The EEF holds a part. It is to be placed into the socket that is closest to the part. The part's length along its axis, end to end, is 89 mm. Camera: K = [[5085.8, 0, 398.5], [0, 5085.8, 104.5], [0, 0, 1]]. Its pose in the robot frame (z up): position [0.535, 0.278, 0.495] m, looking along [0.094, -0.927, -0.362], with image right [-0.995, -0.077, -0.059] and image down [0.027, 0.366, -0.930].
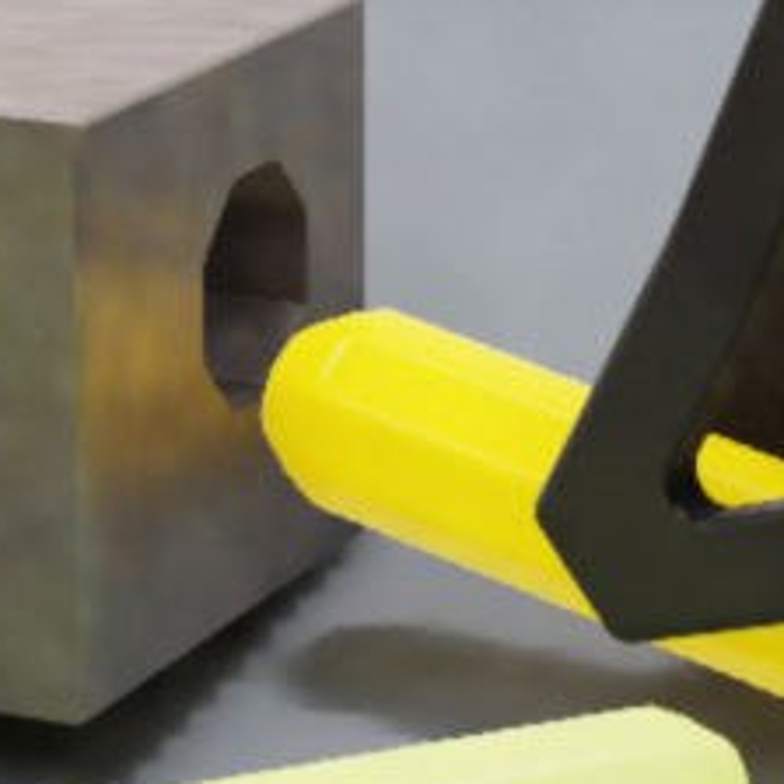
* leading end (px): (293, 383)
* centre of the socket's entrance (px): (256, 285)
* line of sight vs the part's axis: 64°
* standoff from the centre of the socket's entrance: 4 mm
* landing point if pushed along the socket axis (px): (251, 378)
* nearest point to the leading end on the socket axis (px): (297, 290)

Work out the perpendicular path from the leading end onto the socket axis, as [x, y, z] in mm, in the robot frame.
[-0.7, -2.1, 8.3]

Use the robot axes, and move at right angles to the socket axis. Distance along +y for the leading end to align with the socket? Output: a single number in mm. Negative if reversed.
-2

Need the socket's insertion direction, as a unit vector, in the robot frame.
[0.94, -0.33, 0.00]

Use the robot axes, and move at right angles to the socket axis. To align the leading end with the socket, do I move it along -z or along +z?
+z

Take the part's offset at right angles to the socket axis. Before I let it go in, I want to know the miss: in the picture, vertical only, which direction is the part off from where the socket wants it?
Down

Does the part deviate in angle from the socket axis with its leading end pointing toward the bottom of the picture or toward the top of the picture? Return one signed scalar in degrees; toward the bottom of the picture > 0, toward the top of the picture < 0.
-13
